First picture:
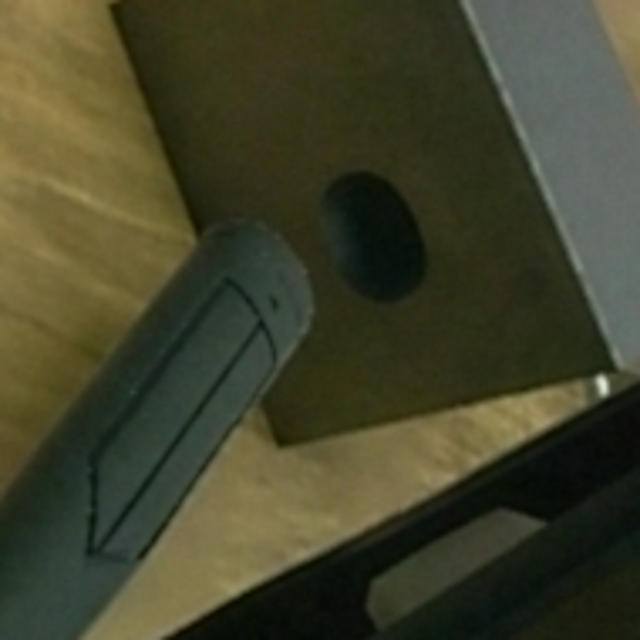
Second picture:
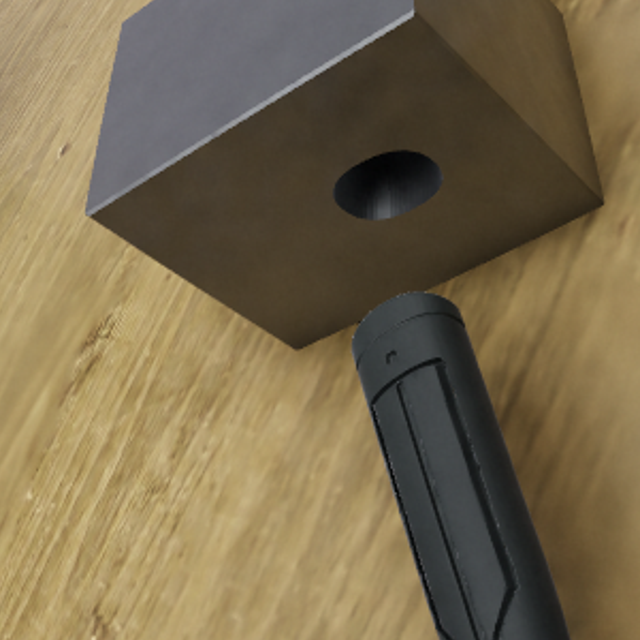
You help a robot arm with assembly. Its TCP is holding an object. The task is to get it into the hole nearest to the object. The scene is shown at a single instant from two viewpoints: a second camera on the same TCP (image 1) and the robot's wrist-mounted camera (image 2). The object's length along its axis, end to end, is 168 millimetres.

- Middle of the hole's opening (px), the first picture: (372, 236)
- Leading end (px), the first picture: (260, 274)
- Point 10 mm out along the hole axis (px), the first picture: (344, 256)
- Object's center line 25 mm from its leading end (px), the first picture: (184, 374)
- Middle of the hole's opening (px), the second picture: (387, 186)
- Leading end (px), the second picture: (402, 321)
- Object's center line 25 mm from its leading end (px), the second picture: (442, 449)
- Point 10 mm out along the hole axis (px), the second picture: (389, 233)
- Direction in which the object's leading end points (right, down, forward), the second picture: [-0.22, -0.63, 0.74]
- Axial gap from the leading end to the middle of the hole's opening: 22.9 mm
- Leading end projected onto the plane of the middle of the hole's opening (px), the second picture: (396, 211)
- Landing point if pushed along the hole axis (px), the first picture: (328, 229)
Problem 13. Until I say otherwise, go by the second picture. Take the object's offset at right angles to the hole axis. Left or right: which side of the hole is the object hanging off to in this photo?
right
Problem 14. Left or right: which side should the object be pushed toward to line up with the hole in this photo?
left
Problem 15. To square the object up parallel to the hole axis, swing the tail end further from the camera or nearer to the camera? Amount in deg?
5.8 degrees further
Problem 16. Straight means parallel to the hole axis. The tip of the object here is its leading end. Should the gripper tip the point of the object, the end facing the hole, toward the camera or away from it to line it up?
Toward the camera
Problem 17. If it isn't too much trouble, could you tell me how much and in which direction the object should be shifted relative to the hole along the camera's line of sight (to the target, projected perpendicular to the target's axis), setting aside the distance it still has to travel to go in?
6.6 mm toward the camera
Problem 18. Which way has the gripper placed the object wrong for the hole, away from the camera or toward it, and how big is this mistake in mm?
Away from the camera, 6.6 mm.
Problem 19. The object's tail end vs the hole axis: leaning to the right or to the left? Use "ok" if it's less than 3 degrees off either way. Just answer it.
Right
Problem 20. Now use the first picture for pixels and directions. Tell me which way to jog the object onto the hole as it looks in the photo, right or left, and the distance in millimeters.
Right, 6.8 millimeters
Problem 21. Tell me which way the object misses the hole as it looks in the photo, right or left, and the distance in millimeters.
Left, 6.8 millimeters
